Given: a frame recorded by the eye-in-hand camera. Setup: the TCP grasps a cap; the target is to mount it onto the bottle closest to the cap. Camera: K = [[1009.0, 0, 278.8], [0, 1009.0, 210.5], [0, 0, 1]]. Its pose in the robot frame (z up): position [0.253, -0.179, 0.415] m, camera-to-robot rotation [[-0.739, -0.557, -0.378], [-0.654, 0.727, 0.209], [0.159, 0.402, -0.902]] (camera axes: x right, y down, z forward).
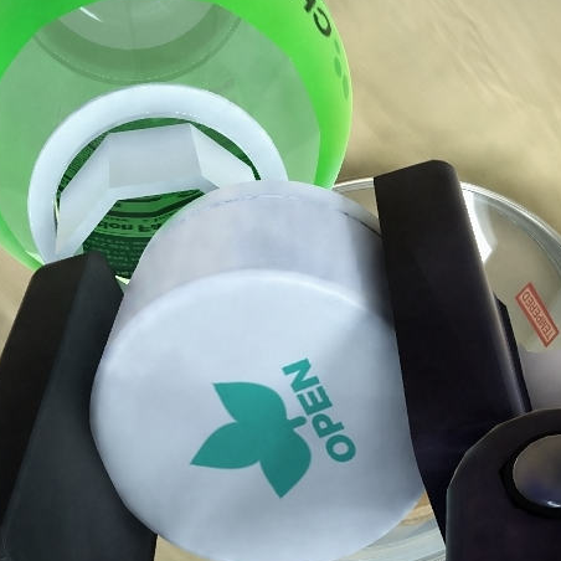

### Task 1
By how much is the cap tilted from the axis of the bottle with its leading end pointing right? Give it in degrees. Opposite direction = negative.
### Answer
11.2
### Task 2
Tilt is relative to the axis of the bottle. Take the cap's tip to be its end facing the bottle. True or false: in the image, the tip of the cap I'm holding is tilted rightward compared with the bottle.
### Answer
True
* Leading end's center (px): [276, 315]
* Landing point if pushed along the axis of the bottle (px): [265, 277]
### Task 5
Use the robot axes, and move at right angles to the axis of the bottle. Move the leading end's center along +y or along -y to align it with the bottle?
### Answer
+y
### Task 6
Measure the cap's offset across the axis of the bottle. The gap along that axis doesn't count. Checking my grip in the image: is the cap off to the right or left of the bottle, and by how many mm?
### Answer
Right, 9.9 mm
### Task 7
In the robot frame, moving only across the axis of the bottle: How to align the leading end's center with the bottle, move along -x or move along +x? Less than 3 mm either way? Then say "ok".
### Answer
+x
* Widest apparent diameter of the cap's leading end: 294 px
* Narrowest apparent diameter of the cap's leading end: 257 px
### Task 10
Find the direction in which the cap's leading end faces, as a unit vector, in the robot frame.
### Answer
[-0.17, -0.11, -0.98]
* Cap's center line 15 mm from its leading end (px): [269, 397]
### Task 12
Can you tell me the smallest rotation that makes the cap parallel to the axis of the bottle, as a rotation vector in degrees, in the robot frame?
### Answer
[7, -10, 0]
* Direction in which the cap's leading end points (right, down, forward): [0.04, -0.38, 0.92]
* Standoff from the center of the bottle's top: 8.3 mm
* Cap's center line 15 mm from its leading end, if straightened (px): [303, 399]
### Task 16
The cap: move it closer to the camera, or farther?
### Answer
Closer
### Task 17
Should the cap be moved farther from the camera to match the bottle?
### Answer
No
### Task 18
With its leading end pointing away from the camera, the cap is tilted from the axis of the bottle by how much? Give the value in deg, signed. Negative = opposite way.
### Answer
3.4
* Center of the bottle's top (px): [171, 279]
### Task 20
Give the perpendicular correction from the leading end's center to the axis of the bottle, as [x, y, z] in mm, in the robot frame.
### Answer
[7.9, 6.3, 0.0]
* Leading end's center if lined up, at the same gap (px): [176, 318]
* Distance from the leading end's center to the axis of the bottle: 10.2 mm
